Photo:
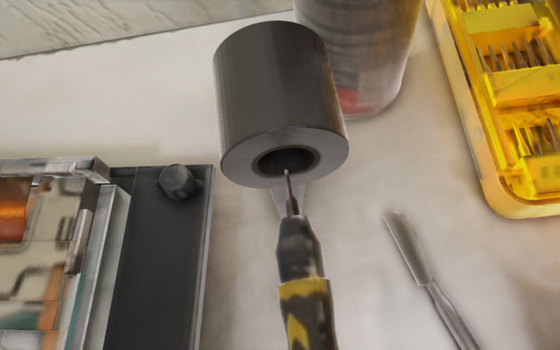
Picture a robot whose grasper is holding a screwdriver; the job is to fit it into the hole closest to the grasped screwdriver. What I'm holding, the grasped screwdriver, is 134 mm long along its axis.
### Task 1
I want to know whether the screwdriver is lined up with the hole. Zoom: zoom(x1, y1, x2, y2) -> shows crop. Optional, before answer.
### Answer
zoom(180, 130, 390, 340)
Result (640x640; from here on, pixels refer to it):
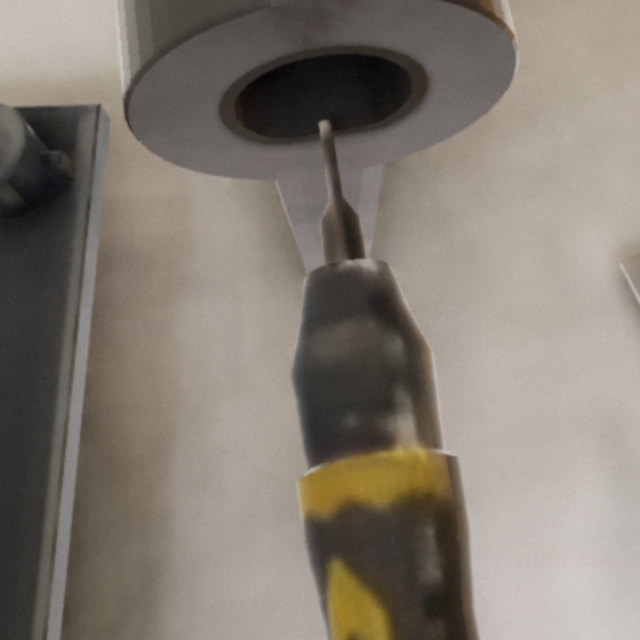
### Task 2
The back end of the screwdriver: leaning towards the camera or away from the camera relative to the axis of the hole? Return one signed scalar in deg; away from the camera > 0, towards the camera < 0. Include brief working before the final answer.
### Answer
If it were straight, the screwdriver would be seen about 65° from end-on
It's seen about 65° from end-on
Its back end leans 65 - 65 = 0°
So: 0
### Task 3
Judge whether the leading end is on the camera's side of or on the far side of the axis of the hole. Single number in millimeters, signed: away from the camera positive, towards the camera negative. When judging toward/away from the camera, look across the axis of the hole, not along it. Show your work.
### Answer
Leading end at [324, 122], hole at [323, 99]
Gap along the axis ≈ 1.5 mm
Pushed straight in, it lands at [322, 110]
Its miss has a component of 9.9 px away from the camera
Scale that way ≈ 4.26 px/mm
Offset = 9.9 / 4.26 = 2.3 mm
So: +2.3
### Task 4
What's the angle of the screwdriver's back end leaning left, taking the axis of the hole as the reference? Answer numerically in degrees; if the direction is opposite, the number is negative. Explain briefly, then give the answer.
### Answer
Leading end at [324, 122]
50 mm back along its center line: [401, 637]
If it were straight, that would be at [409, 635]
The difference has a component of 7.6 px left
At about 11.52 px/mm, that's 7.6 / 11.52 = 0.7 mm
Its back end leans asin(0.7 / 50) = 1° that way, so its leading end points right
So: +1
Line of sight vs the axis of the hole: 64 degrees
